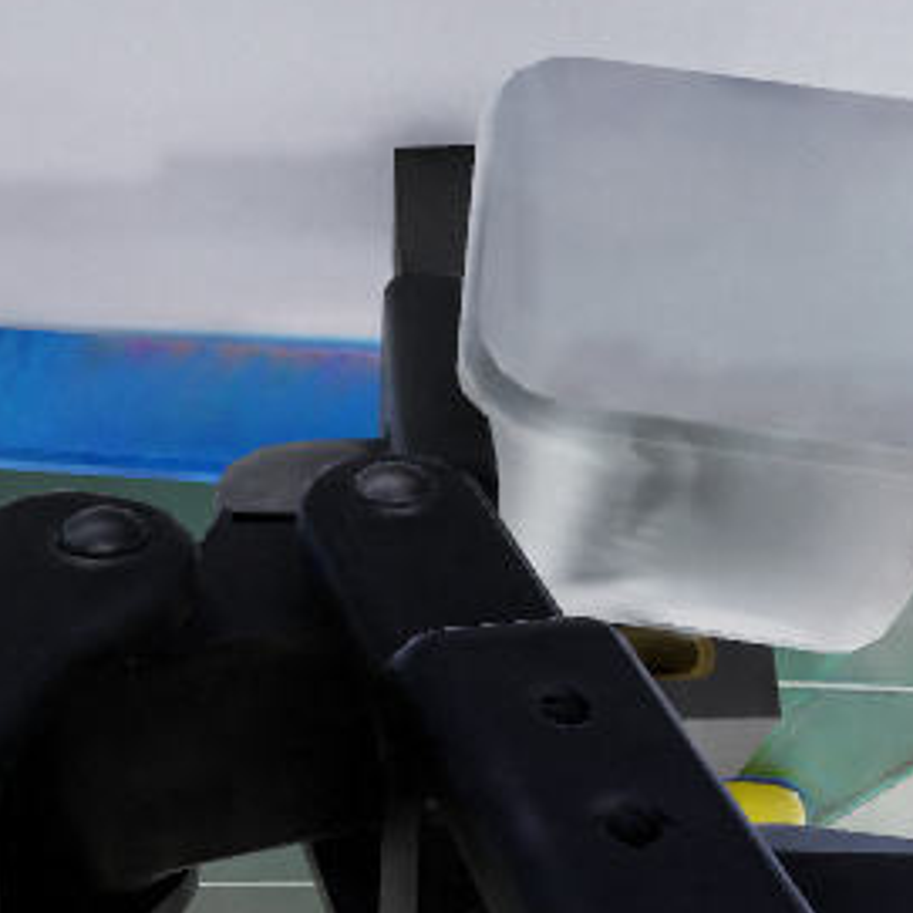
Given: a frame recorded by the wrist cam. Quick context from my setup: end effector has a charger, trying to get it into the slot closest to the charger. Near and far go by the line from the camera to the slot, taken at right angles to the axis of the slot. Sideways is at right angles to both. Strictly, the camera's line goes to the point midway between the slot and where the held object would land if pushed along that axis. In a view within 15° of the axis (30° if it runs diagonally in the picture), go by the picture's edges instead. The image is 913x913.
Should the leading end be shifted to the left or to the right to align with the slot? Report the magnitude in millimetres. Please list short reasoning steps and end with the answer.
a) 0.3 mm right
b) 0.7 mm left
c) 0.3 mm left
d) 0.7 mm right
Leading end at [598, 619], slot at [591, 655]
Gap along the axis ≈ 14.8 mm
Pushed straight in, it lands at [585, 655]
Its miss has a component of 6.2 px to the left
Scale that way ≈ 9.09 px/mm
Offset = 6.2 / 9.09 = 0.7 mm
So: d

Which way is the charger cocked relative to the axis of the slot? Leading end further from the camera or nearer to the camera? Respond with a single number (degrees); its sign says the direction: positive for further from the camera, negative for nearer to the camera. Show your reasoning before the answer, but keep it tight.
If it were straight, the charger would be seen about 17° from end-on
It's seen about 20° from end-on
Its rear end leans 20 - 17 = 3° further from the camera, so its leading end points nearer to the camera
So: -3

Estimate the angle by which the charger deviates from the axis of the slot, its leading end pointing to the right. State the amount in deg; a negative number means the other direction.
-1

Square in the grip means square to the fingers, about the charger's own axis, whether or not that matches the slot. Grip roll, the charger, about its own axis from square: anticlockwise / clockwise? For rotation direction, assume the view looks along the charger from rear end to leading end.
Clockwise

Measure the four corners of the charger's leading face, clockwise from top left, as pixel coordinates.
[495, 593], [702, 614], [702, 645], [493, 624]

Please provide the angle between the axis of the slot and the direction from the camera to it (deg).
16

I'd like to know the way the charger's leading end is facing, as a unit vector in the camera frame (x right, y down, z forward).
[0.00, 0.45, 0.89]

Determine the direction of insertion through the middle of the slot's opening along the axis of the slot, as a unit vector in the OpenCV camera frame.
[0.04, 0.42, 0.91]

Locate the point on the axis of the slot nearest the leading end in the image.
[605, 619]

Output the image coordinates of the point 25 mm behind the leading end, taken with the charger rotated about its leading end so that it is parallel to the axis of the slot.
[625, 547]

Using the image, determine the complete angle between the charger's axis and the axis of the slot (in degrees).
3
